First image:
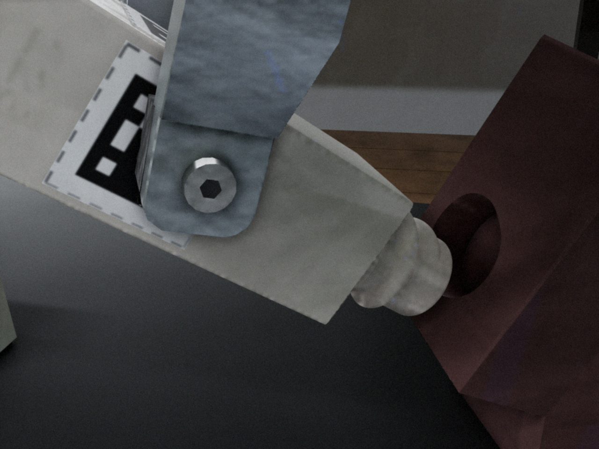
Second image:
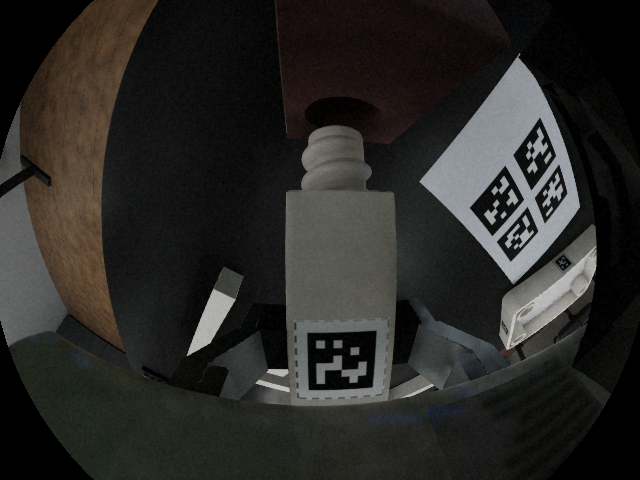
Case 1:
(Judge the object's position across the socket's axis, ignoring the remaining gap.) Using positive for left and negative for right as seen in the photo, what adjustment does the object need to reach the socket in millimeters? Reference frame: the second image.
-3.2 mm
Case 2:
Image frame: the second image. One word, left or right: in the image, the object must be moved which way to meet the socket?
right
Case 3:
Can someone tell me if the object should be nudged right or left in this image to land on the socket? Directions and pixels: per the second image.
It should be nudged right.
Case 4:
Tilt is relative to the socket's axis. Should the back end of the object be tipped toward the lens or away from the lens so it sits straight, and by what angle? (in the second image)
Away from the lens, 7°
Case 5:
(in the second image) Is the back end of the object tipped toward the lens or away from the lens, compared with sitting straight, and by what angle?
Toward the lens, 7°
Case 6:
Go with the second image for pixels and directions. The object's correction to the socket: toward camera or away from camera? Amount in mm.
Toward camera, 11.7 mm.
